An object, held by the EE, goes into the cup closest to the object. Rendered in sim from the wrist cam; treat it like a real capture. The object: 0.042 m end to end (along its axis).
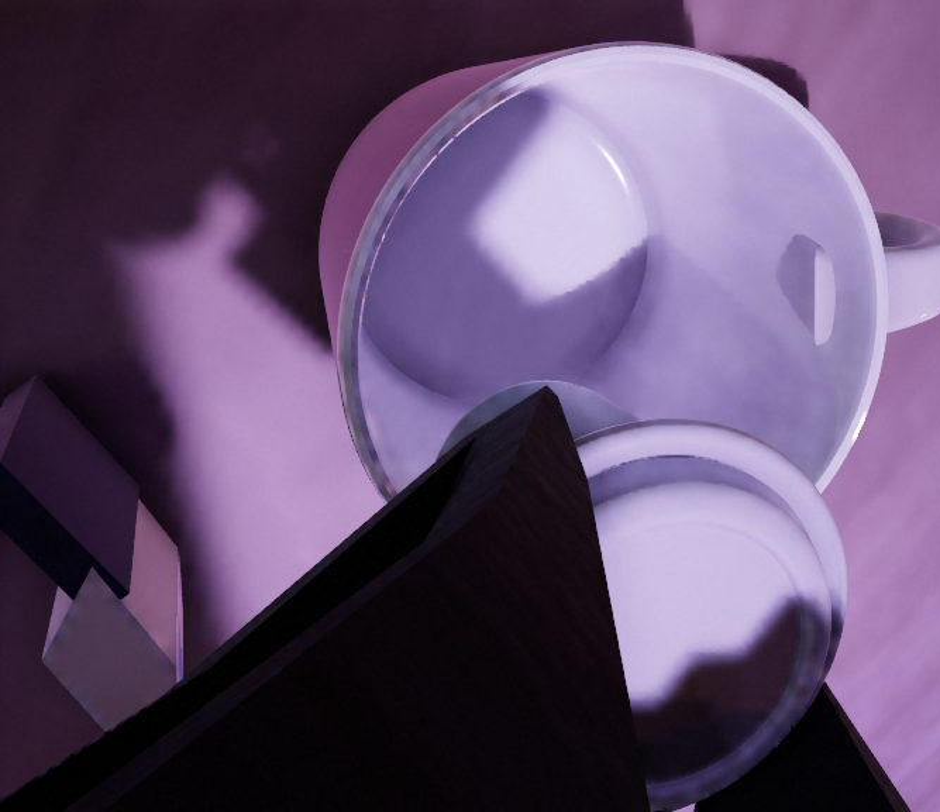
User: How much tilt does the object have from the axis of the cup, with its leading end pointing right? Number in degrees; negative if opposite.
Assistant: 0
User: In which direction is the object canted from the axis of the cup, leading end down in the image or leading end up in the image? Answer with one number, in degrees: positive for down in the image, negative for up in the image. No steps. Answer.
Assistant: 0
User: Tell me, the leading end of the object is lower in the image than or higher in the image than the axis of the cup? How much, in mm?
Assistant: lower, 8.0 mm
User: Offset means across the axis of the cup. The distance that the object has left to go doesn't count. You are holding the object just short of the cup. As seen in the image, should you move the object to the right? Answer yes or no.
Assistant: Yes
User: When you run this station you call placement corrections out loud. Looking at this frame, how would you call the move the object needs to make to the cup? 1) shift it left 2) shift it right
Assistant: 2
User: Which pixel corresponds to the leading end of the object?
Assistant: (533, 478)
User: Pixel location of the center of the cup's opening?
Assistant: (634, 349)
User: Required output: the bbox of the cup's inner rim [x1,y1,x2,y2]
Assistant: [358, 61, 876, 598]
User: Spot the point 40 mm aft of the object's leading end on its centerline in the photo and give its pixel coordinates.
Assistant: (662, 651)
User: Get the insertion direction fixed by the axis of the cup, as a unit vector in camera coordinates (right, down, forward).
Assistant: [-0.28, -0.30, 0.91]
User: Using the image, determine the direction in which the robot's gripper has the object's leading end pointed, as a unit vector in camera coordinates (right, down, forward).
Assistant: [-0.28, -0.30, 0.91]
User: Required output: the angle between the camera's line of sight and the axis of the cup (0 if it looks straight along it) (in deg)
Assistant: 26 degrees
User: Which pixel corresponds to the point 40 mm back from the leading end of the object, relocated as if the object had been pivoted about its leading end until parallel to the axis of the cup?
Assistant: (665, 649)
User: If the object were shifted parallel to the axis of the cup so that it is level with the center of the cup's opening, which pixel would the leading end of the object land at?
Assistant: (487, 419)
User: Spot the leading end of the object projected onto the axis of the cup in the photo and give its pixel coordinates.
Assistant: (701, 397)
